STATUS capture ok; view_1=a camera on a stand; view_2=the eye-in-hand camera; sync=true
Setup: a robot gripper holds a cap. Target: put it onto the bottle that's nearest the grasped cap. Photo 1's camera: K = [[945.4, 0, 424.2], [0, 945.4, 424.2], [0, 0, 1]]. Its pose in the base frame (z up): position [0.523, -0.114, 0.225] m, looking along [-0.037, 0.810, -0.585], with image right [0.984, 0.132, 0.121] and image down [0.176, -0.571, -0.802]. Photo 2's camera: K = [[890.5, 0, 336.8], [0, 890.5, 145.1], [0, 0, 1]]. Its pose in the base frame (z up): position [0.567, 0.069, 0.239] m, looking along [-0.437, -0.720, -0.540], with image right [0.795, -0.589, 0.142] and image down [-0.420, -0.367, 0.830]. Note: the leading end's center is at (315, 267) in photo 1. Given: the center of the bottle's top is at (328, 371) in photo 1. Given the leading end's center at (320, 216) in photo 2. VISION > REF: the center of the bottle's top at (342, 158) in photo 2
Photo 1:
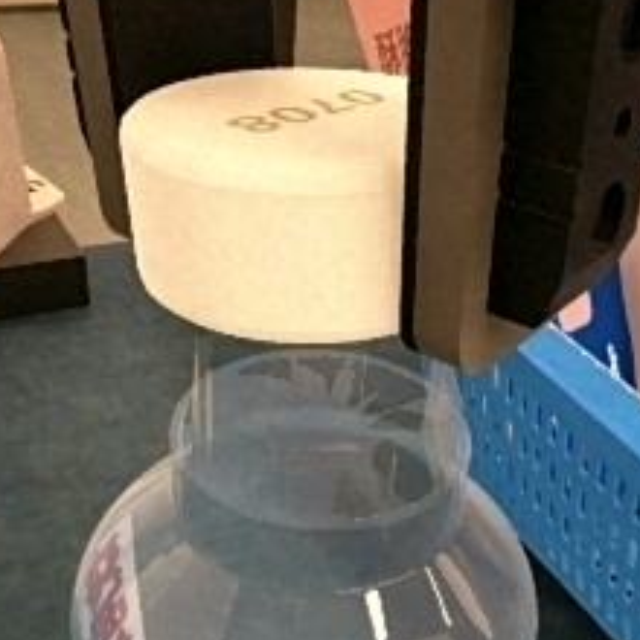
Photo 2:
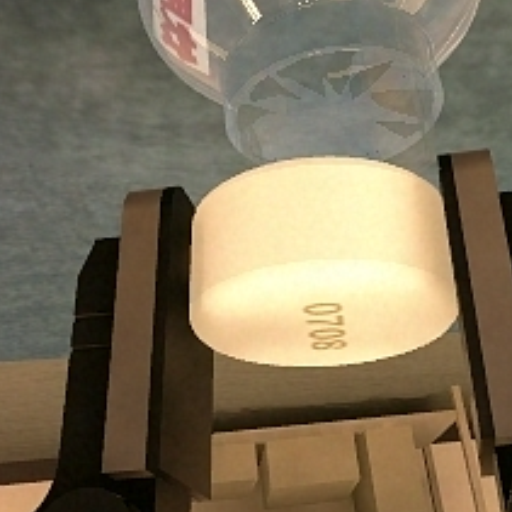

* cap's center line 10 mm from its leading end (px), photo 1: (312, 175)
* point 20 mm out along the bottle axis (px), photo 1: (340, 198)
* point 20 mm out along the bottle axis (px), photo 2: (363, 279)
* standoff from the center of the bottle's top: 10 mm
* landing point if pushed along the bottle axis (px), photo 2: (311, 157)
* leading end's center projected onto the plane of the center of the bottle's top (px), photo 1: (310, 348)

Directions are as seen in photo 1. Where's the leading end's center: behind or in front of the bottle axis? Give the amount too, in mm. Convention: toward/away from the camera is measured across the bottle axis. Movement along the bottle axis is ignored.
4 mm behind

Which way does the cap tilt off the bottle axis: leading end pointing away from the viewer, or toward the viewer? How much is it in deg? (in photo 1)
2 deg toward

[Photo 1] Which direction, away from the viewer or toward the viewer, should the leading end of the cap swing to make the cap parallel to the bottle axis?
away

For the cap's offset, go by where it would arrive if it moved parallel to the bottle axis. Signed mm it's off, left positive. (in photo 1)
2 mm

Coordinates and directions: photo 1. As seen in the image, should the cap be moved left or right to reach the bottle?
Right

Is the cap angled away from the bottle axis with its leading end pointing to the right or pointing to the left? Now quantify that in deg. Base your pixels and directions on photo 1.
5 deg right

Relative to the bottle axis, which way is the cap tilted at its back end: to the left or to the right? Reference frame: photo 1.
left

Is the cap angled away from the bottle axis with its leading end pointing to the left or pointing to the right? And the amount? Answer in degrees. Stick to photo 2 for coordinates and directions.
5 deg right

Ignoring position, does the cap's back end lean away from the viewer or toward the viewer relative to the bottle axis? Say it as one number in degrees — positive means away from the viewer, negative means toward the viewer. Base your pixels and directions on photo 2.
1
